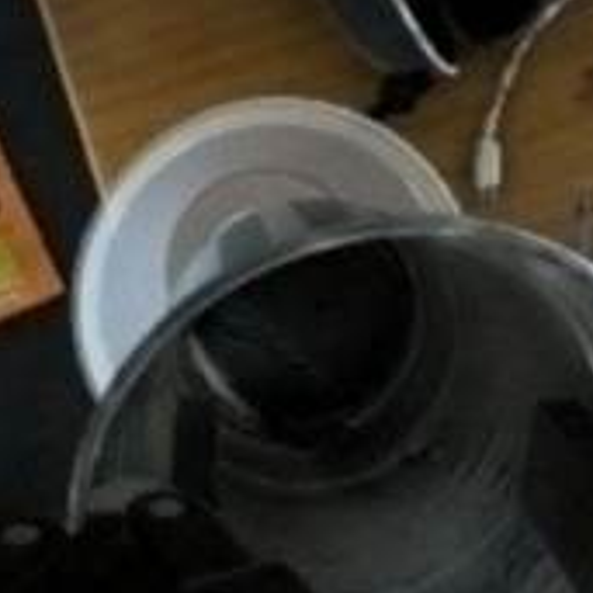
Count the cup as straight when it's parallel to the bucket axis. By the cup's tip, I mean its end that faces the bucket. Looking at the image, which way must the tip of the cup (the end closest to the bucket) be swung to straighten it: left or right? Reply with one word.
right

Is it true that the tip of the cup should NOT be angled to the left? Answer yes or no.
yes

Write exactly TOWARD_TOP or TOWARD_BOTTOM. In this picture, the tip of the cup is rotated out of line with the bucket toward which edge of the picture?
TOWARD_TOP

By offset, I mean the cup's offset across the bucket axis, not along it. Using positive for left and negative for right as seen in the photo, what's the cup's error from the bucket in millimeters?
-5.9 mm
